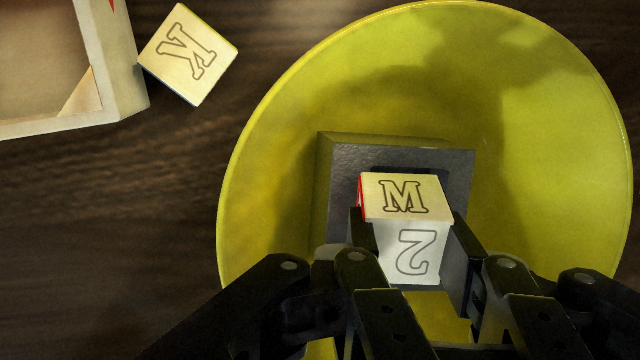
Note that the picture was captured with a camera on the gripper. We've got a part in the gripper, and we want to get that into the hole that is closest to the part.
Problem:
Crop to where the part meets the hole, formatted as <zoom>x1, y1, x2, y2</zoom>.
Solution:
<zoom>270, 80, 540, 350</zoom>
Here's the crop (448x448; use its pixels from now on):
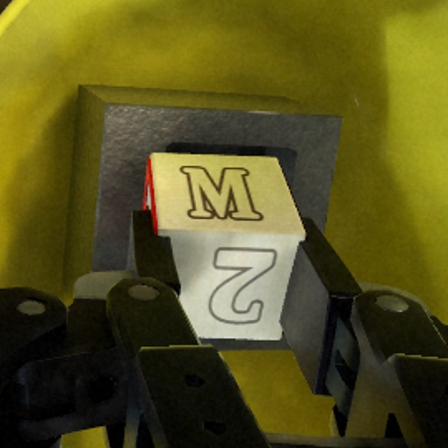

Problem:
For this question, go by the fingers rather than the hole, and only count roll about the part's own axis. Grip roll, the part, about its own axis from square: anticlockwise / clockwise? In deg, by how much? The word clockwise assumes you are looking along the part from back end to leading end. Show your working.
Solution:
Across its leading end, its midline runs from [142, 203] to [269, 208]
Square in the fingers, that would run from [142, 202] to [269, 208]
So it's rolled about 1° anticlockwise
So: 1° anticlockwise

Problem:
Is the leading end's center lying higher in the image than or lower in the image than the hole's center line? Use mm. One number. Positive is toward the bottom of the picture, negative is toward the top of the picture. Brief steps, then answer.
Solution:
Leading end at [206, 205], hole at [224, 209]
Gap along the axis ≈ 12.9 mm
Pushed straight in, it lands at [188, 191]
Its miss has a component of 20.1 px toward the top of the picture
Scale that way ≈ 3.62 px/mm
Offset = 20.1 / 3.62 = 5.6 mm
So: -5.6

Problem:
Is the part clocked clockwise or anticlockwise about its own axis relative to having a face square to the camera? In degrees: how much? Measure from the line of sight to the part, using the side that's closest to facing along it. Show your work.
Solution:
Across its leading end, its midline runs from [142, 203] to [269, 208]
Square to the camera, that would run from [143, 218] to [270, 192]
So it's rolled about 17° clockwise
So: 17° clockwise

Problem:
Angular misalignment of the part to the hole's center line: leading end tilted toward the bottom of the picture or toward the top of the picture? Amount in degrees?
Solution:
17° up

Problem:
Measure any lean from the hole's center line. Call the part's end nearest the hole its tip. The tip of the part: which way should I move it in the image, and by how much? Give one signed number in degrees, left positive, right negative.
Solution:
12°

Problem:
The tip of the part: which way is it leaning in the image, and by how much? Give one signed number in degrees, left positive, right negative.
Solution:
-12°

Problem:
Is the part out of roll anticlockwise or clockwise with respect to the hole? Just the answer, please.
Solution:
Anticlockwise

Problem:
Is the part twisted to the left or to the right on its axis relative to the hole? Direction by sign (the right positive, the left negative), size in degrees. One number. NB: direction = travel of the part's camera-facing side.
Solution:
-5

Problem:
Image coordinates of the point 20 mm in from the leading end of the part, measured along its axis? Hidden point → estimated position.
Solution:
[217, 255]

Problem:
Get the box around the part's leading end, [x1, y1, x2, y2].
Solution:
[138, 151, 279, 255]

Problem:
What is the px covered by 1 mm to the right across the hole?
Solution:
3.5

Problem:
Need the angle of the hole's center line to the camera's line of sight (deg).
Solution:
28

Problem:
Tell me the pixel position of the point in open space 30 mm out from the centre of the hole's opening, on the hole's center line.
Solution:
[273, 247]

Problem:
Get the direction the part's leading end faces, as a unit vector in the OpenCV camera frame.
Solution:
[0.02, -0.51, 0.86]

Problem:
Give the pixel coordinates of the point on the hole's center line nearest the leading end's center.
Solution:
[243, 224]
